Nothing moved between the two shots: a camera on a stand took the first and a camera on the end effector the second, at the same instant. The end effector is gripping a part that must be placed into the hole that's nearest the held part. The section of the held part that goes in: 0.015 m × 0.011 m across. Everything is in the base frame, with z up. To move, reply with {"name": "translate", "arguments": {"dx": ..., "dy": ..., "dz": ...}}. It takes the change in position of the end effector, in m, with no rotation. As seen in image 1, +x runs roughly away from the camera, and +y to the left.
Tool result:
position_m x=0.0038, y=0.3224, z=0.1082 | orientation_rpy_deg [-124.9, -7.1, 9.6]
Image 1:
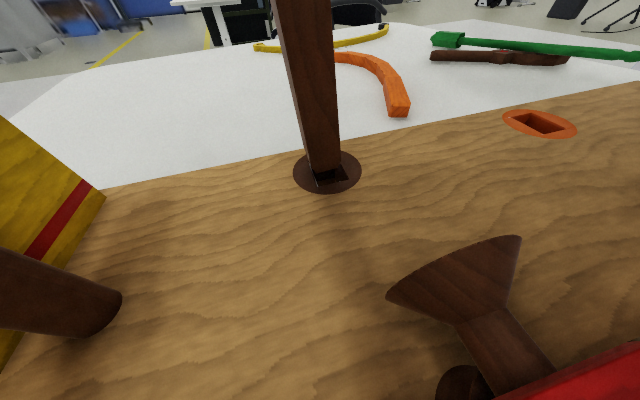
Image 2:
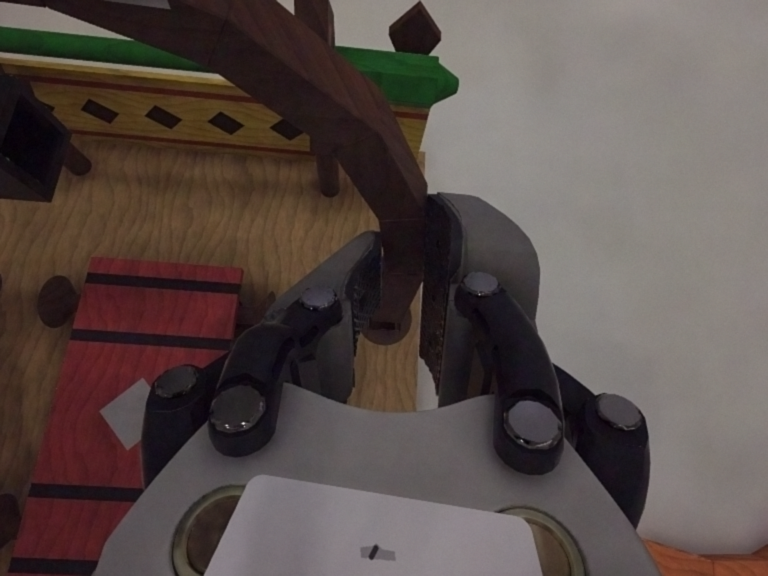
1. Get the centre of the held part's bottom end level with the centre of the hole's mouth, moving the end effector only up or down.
{"name": "translate", "arguments": {"dx": 0.0000, "dy": 0.0000, "dz": -0.0040}}

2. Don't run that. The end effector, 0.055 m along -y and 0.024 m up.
{"name": "translate", "arguments": {"dx": 0.0000, "dy": -0.0550, "dz": 0.0240}}
